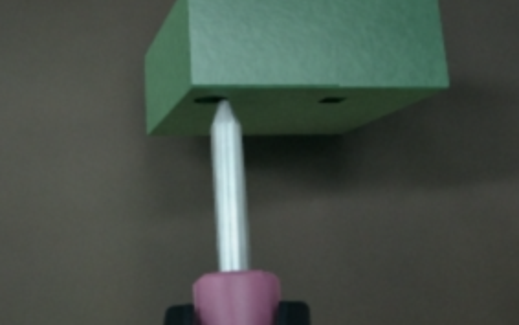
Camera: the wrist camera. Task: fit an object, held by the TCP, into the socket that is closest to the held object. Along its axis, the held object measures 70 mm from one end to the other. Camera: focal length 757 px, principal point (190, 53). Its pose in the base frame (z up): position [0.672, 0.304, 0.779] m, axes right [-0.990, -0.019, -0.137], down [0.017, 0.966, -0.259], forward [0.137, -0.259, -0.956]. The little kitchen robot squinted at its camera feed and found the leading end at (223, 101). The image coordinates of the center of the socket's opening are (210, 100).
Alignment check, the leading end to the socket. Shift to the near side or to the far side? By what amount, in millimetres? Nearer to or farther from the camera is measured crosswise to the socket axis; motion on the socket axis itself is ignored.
Hard to tell from this view: somewhere between 2.0 mm to the near side and 8.0 mm to the far side. I'd look again from closer, or from another side.
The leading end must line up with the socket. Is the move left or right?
left
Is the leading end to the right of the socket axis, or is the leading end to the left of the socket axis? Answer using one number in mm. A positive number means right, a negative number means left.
+3.2
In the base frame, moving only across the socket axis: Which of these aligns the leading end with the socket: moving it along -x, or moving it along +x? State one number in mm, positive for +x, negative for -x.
+3.7
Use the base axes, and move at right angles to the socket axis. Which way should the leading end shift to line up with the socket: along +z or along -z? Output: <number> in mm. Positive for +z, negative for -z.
-5.2
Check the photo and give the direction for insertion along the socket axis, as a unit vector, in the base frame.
[0.06, -1.00, 0.00]
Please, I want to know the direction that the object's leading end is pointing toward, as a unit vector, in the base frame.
[0.09, -0.98, -0.17]
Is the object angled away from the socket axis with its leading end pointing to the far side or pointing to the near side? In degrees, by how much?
10° to the far side
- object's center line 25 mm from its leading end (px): (230, 200)
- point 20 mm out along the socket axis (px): (214, 178)
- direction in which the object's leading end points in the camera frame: [-0.04, -0.90, 0.42]
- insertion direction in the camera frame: [-0.04, -0.96, 0.27]
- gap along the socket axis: 1.6 mm
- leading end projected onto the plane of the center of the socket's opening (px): (223, 94)
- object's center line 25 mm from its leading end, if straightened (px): (229, 203)
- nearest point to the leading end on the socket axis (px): (211, 106)
